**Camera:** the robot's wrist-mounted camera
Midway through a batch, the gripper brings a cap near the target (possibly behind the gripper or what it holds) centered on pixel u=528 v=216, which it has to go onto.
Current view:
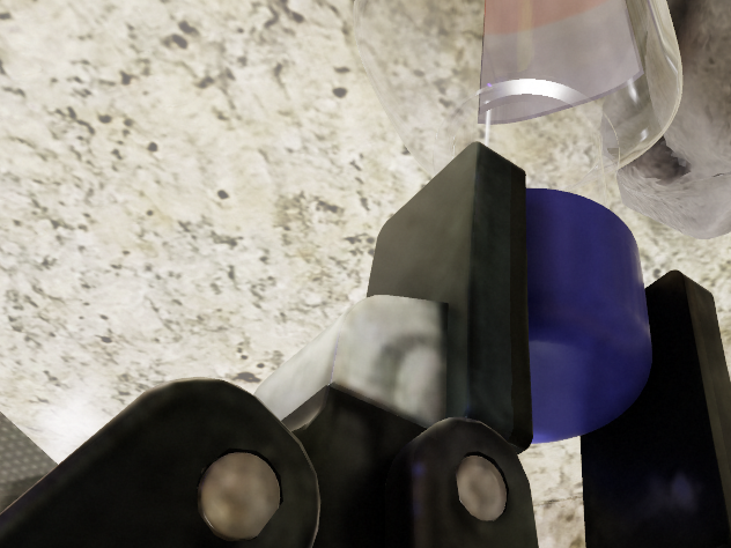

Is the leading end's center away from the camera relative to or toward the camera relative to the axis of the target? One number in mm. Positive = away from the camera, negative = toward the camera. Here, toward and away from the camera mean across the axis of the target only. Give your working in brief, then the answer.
Leading end at (529, 265), target at (528, 216)
Gap along the axis ≈ 12.6 mm
Pushed straight on, it lands at (527, 207)
Its miss has a component of 9.2 px toward the camera
Scale that way ≈ 4.91 px/mm
Offset = 9.2 / 4.91 = 1.9 mm
=> -1.9

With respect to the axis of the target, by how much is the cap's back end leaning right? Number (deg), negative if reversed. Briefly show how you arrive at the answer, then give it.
Leading end at (529, 265)
20 mm back along its center line: (531, 392)
If it were straight, that would be at (531, 384)
The difference has a component of 0.2 px right
At about 8.26 px/mm, that's 0.2 / 8.26 = 0.0 mm
Its back end leans asin(0.0 / 20) = 0° that way
=> 0

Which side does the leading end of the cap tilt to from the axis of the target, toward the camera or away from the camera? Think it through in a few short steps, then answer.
If it were straight, the cap would be seen about 45° from end-on
It's seen about 49° from end-on
Its back end leans 49 - 45 = 4° away from the camera, so its leading end points toward the camera
=> Toward

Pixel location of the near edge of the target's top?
(526, 150)
